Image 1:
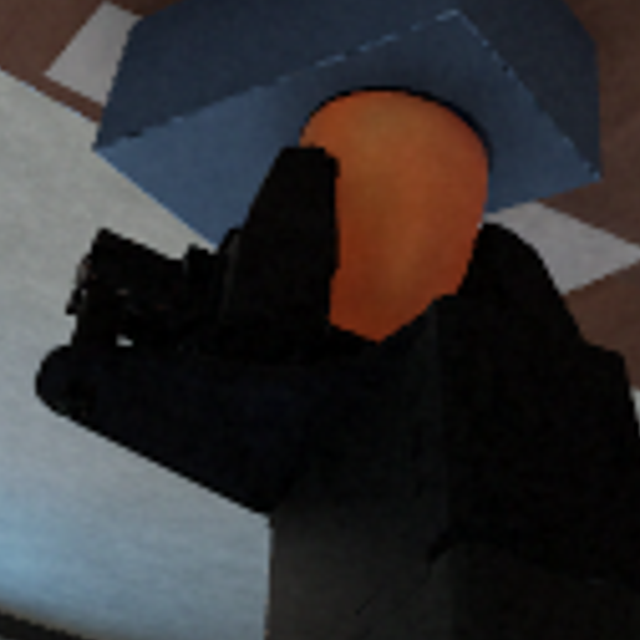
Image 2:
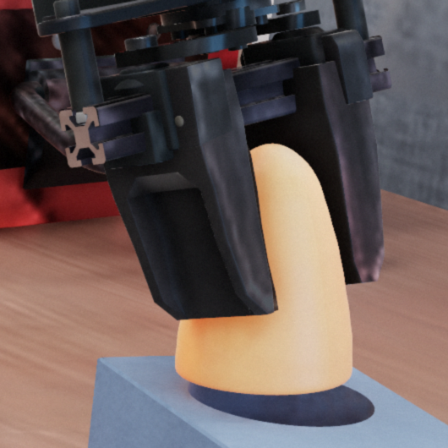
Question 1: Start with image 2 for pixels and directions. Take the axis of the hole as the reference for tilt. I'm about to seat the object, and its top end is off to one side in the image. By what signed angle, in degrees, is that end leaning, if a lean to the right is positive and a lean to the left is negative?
-5°

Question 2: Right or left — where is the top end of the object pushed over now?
It is pushed over to the left.

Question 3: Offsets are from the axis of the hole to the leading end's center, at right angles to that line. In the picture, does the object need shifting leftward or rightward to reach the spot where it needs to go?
It needs shifting rightward.

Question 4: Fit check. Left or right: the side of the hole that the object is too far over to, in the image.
Left

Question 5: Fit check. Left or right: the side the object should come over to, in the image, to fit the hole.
Right
